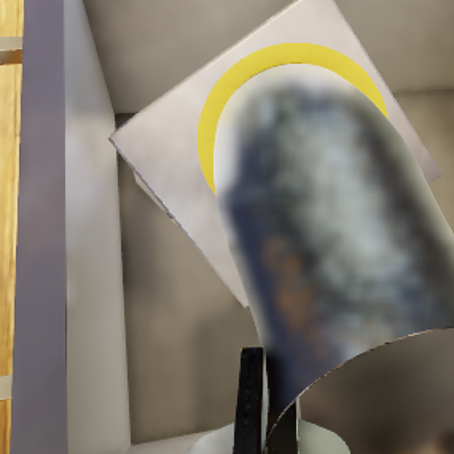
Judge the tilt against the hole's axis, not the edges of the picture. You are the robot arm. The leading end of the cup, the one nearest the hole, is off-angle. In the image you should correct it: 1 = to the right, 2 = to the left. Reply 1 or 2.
1
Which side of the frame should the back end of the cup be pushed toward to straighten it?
Left
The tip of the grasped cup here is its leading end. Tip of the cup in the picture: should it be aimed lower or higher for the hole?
lower
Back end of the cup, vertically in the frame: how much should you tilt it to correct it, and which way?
16.8°, up
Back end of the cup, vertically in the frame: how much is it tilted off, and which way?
16.8°, down
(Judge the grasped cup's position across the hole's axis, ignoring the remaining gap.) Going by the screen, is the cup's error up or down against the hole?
The error is up on the screen.
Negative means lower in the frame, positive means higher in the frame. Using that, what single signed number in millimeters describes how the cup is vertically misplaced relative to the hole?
+6.6 mm
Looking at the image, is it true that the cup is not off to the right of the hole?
Yes
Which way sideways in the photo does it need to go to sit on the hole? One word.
right
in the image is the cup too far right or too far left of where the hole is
too far left
